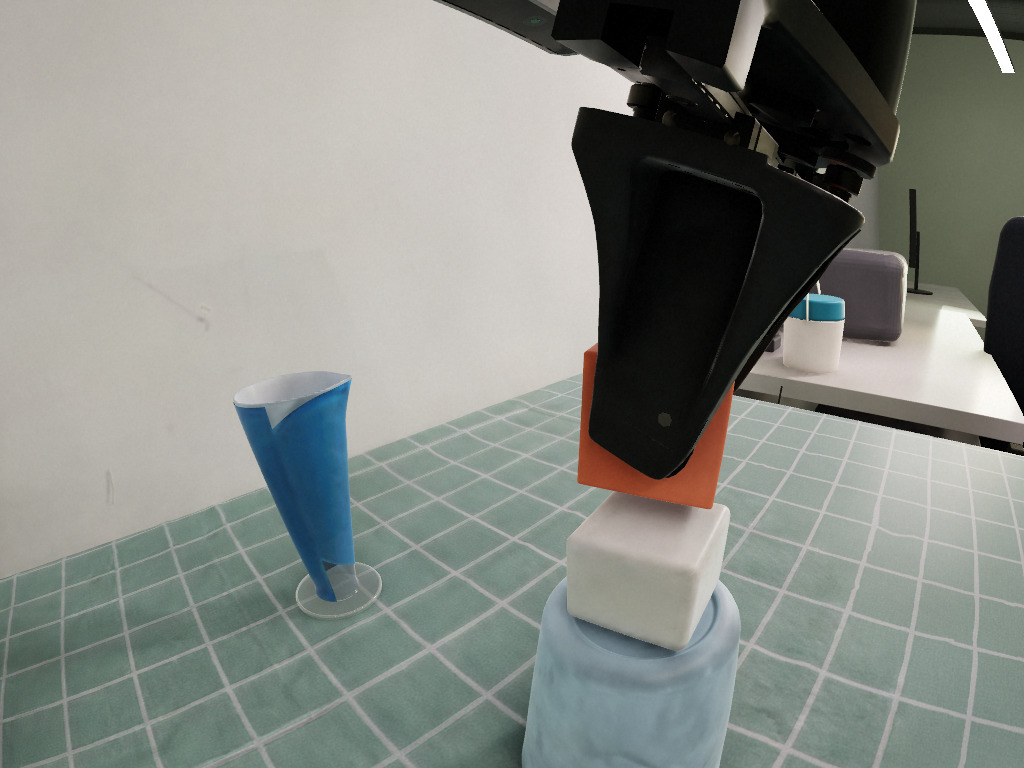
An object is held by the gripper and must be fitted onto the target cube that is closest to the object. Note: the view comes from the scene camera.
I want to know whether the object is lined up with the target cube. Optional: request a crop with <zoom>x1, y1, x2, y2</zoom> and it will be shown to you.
<zoom>500, 390, 810, 700</zoom>
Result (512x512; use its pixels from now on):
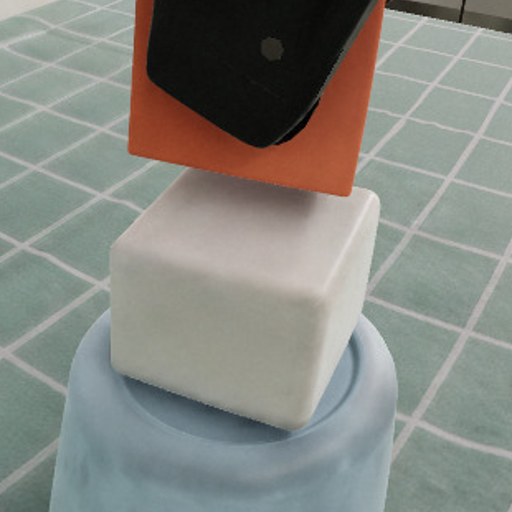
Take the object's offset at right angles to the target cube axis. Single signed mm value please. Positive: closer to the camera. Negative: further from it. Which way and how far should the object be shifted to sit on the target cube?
16.6
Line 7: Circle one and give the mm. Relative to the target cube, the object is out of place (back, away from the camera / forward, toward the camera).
Back, away from the camera, 16.6 mm
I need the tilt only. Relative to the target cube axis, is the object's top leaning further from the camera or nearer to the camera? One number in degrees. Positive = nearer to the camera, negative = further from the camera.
1
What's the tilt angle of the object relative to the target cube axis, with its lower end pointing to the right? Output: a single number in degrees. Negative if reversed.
-4
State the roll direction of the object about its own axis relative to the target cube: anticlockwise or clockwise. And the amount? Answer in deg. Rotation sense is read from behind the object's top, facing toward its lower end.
10° anticlockwise
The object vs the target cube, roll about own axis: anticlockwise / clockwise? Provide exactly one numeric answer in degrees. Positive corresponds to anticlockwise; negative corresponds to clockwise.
10
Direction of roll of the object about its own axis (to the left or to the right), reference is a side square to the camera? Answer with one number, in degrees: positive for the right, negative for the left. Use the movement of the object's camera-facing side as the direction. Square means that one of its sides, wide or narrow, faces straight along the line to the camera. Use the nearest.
-7
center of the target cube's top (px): (254,215)
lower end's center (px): (257,127)
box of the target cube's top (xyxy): [107, 148, 382, 303]
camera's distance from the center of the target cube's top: 12.8 cm
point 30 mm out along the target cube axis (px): (264,31)
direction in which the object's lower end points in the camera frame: [0.00, 0.95, 0.32]
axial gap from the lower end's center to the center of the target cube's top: 6.7 mm
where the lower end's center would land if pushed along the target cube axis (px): (255,162)
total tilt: 4°
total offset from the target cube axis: 16.6 mm
